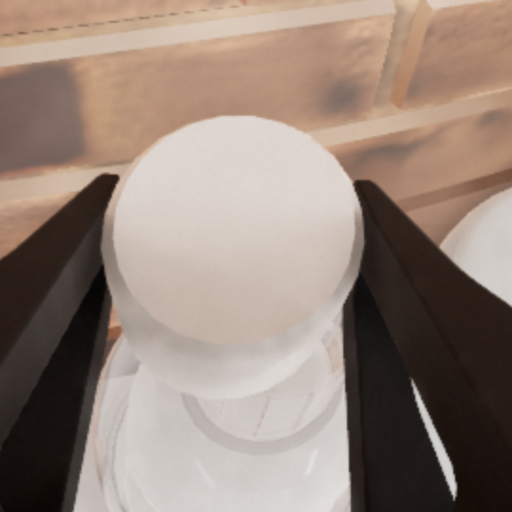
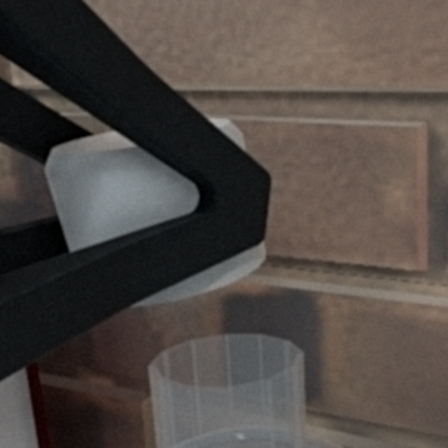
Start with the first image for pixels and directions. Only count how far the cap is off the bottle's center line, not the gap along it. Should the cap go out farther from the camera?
Yes
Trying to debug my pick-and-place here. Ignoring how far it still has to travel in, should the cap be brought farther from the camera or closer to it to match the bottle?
Farther
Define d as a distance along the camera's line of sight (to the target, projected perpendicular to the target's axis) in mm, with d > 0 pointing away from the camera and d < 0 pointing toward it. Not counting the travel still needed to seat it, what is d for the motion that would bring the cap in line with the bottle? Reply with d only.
5.2
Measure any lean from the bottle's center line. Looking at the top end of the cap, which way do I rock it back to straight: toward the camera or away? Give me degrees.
Away from the camera, 10°
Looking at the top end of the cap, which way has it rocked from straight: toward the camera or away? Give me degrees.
Toward the camera, 10°
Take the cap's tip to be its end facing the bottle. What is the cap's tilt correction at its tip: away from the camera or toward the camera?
The tip needs 10° toward the camera.
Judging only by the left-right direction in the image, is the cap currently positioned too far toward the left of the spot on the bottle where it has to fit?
Yes
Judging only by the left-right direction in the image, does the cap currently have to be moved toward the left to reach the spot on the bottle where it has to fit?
No
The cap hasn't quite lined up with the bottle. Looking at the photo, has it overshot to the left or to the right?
It has overshot to the left.
